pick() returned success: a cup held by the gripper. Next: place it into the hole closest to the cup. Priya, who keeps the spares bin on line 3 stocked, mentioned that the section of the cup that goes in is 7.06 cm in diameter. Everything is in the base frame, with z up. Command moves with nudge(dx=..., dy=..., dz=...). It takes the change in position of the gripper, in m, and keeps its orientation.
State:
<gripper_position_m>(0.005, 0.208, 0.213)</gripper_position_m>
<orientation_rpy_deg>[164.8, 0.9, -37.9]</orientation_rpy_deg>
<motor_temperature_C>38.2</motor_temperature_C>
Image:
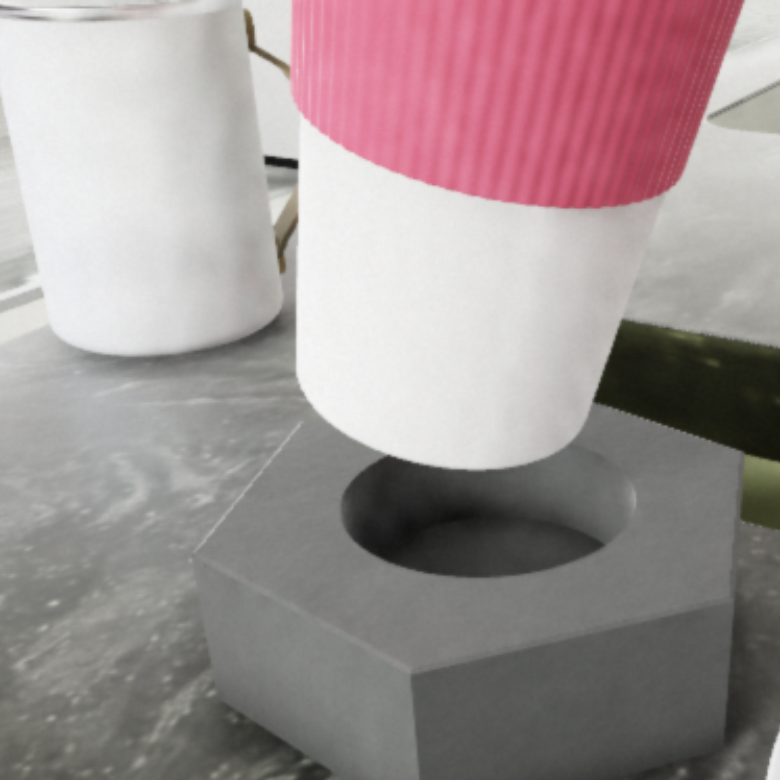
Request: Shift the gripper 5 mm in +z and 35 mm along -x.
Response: nudge(dx=-0.035, dy=0.000, dz=0.005)
